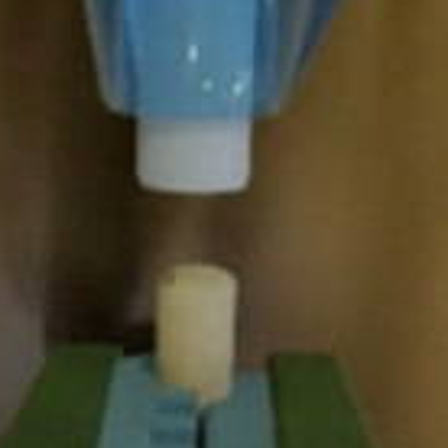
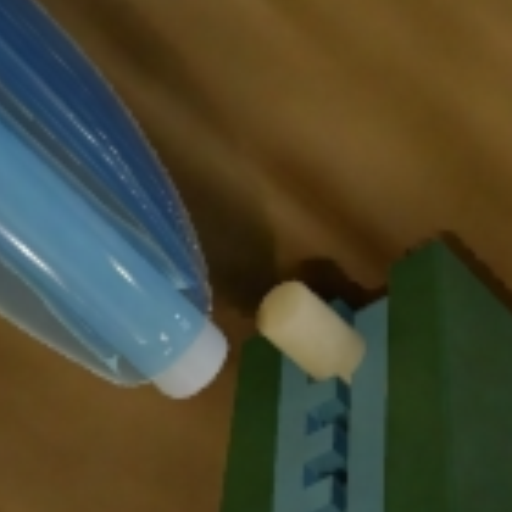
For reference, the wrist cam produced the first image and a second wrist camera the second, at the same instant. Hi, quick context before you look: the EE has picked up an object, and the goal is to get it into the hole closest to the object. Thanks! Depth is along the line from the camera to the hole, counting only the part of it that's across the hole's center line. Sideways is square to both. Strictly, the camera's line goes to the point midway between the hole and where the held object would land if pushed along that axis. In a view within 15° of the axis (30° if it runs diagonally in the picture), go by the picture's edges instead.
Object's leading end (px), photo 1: (197, 274)
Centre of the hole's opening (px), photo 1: (192, 183)
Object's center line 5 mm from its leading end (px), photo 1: (193, 376)
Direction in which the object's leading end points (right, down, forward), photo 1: [0.03, -0.90, -0.44]
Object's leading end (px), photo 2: (278, 305)
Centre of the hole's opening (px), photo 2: (196, 365)
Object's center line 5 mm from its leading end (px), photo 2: (333, 352)
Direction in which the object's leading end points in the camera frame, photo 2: [-0.64, -0.52, -0.57]
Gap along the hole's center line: 5.7 mm
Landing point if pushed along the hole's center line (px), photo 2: (212, 242)
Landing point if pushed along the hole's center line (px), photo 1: (200, 147)
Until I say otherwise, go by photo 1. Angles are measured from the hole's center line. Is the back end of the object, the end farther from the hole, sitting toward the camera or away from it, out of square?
Away from it
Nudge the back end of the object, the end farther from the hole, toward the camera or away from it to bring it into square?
Toward the camera
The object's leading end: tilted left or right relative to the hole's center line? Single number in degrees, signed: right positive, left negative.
1
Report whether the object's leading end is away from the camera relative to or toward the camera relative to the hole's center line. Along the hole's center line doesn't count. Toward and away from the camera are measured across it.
Away
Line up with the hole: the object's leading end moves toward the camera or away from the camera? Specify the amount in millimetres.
Toward, 9.5 mm
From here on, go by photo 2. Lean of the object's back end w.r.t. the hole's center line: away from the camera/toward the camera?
Away
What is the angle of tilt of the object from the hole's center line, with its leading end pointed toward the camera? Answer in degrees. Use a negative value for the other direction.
5
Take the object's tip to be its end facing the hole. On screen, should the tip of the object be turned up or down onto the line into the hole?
up
